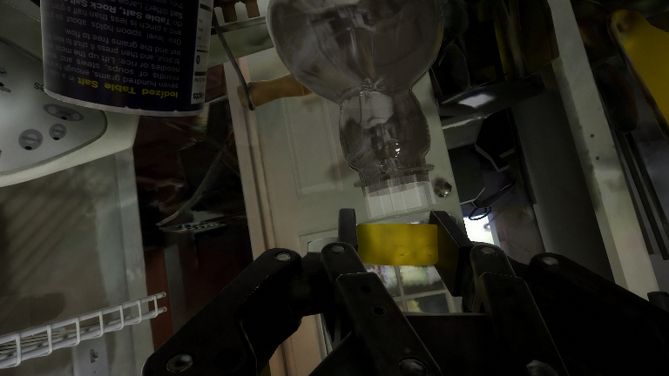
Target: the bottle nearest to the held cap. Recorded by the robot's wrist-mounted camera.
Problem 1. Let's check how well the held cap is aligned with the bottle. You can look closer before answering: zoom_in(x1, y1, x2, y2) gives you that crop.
zoom_in(350, 180, 490, 320)
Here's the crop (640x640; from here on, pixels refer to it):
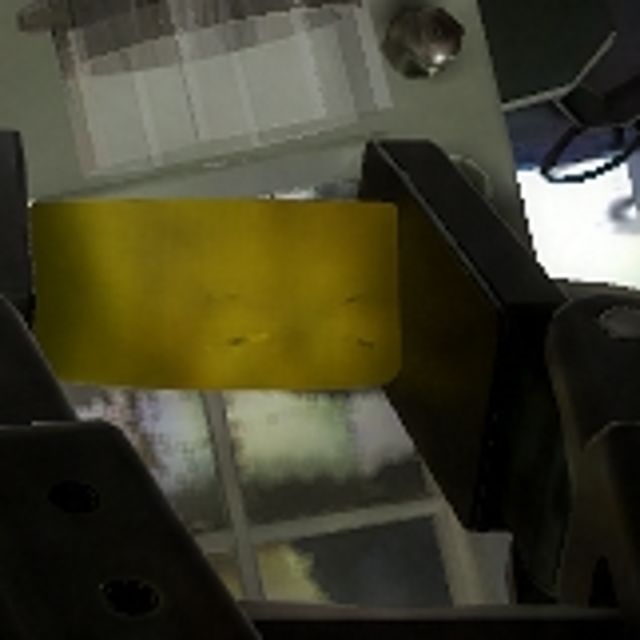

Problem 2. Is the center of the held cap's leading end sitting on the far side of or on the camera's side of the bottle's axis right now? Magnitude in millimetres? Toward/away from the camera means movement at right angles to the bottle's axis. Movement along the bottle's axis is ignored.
Hard to tell from this view: probably between 2 mm to the camera's side and 26 mm to the far side. A closer look or another angle would help.

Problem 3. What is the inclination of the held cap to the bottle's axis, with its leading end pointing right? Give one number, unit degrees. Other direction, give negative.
11.2

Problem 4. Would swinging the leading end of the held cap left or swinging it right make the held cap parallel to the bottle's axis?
left

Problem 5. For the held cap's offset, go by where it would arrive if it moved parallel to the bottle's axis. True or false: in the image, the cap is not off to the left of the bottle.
False

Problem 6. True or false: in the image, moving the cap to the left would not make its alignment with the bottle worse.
False
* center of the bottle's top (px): (233, 145)
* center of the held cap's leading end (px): (209, 204)
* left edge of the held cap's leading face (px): (28, 204)
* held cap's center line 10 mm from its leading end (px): (211, 311)
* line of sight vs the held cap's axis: 88.3 degrees
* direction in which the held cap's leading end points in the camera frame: [0.01, -0.99, 0.13]
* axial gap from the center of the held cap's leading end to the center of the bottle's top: 5 mm
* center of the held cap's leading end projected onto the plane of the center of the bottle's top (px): (199, 155)
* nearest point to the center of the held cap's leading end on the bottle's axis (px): (245, 196)
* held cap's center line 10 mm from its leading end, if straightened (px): (232, 309)
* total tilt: 11.2 degrees
